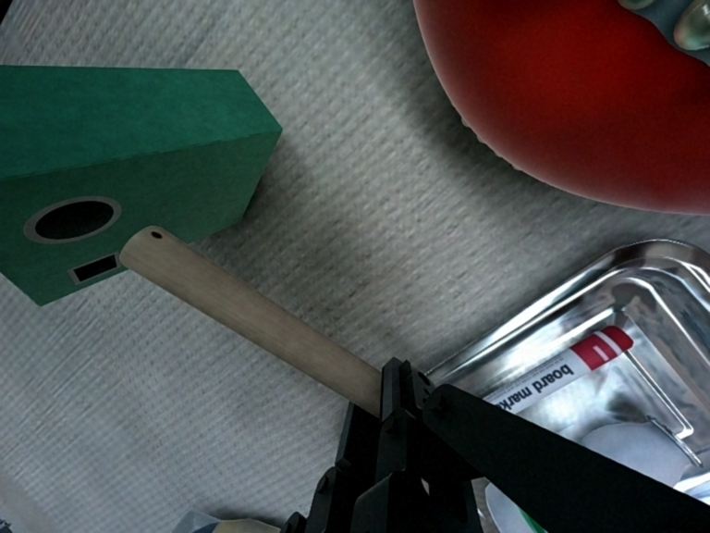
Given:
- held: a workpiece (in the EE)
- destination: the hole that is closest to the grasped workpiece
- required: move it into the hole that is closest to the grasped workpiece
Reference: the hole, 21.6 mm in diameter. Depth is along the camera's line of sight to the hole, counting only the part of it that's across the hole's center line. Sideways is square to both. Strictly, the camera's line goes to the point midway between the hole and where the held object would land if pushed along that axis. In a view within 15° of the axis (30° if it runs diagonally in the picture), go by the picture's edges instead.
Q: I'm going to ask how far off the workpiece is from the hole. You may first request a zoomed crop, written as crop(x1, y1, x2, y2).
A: crop(0, 0, 420, 420)
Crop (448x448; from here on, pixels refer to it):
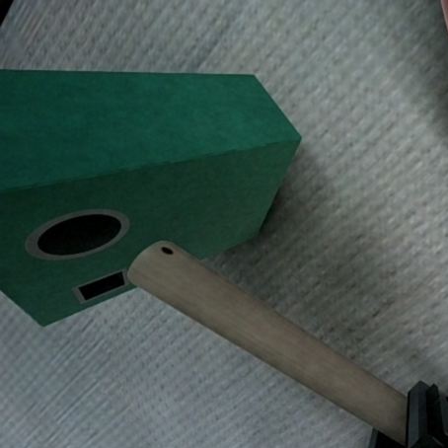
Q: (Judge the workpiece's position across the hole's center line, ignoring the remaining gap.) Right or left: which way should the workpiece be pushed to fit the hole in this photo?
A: It should be pushed to the left.
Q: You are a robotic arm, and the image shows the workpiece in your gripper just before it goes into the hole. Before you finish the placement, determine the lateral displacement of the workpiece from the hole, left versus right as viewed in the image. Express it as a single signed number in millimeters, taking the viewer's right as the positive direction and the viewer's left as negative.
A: +9.6 mm
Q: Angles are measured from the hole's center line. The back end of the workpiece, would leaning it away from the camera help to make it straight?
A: No
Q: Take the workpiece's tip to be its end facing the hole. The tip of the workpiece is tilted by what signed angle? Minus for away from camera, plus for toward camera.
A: +2.0°
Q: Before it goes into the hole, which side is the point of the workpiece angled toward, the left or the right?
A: It's angled toward the left.
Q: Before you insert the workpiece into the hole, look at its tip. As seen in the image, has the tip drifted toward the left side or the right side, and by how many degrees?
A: The left side, 18.8 degrees
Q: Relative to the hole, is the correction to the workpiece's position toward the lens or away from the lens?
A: Away from the lens
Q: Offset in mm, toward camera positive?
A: 10.4 mm
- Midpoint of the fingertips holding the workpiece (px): (414, 426)
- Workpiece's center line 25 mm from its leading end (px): (217, 302)
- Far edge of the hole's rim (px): (95, 248)
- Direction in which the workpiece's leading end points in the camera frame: [-0.77, -0.59, -0.24]
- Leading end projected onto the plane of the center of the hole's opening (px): (105, 207)
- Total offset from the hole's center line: 14.2 mm
